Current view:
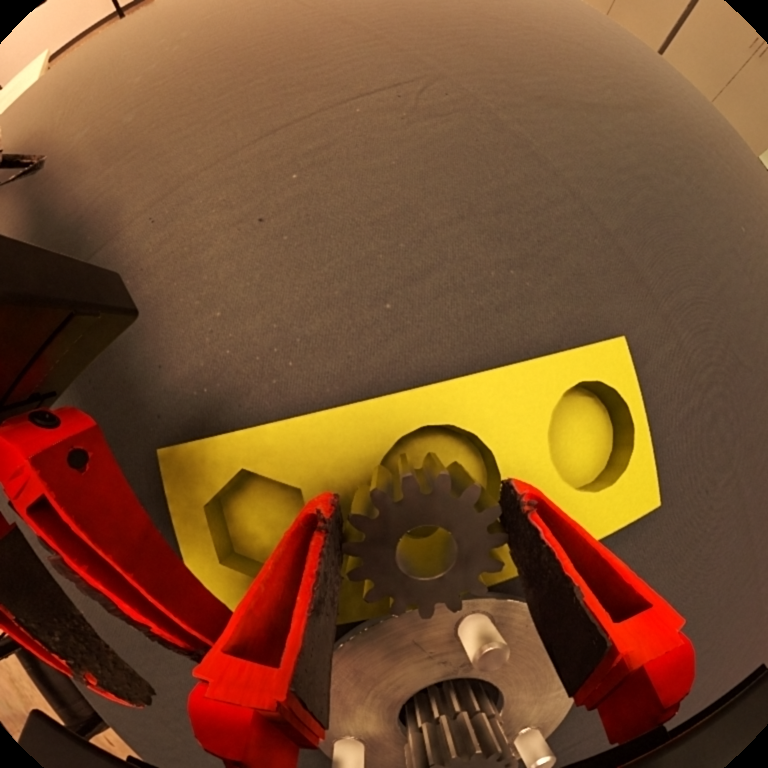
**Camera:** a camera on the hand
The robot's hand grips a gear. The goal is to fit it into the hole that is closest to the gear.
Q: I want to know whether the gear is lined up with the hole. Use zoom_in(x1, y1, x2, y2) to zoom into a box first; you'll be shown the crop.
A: zoom_in(260, 370, 590, 700)
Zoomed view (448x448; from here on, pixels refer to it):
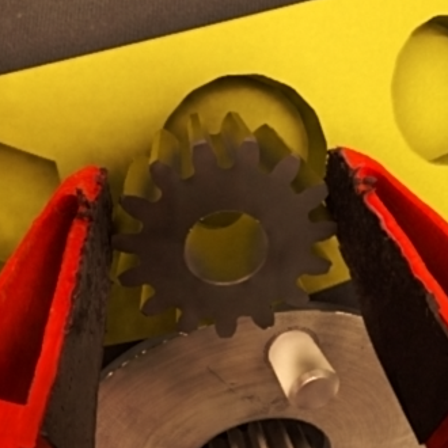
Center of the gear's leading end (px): (215, 199)
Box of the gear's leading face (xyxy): [122, 111, 303, 278]
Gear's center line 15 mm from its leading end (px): (221, 225)
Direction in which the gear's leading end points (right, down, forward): [0.01, 0.01, 1.00]
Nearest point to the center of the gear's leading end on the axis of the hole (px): (249, 164)
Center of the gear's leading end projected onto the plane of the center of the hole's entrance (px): (212, 194)
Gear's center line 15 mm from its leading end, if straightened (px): (224, 215)
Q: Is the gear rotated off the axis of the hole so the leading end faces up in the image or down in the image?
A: Up
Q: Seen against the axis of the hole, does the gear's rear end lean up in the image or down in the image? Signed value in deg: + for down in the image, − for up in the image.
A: 8
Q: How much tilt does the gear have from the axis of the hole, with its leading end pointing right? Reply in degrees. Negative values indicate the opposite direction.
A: 2
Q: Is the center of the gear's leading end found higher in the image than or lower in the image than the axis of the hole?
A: Lower
